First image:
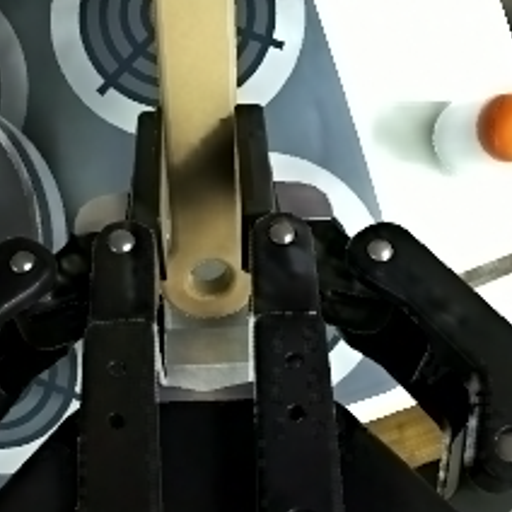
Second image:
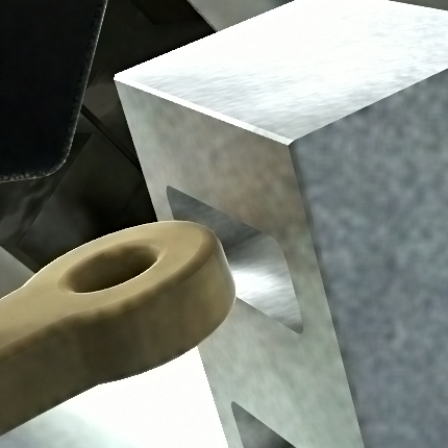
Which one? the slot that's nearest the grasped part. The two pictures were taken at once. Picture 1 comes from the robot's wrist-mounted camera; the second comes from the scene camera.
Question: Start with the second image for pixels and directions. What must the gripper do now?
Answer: Turn the grasped part 5.2° clockwise, as seen from its back end. Move the grasped part 3 mm further from the camera. Then push it straight in.
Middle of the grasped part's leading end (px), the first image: (211, 310)
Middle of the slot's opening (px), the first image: (217, 311)
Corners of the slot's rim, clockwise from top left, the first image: (162, 298), (270, 294), (275, 324), (159, 329)
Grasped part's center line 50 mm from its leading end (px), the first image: (201, 154)
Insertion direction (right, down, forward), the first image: [0.03, 0.92, 0.40]
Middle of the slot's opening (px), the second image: (230, 255)
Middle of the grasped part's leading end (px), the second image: (215, 251)
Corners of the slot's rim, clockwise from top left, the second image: (162, 182), (281, 241), (307, 339), (188, 267)
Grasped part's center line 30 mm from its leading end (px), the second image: (18, 355)
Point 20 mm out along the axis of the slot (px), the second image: (104, 319)
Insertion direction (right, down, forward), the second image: [0.81, -0.41, 0.42]
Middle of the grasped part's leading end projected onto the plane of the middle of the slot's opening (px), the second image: (231, 242)
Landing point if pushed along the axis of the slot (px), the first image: (211, 317)
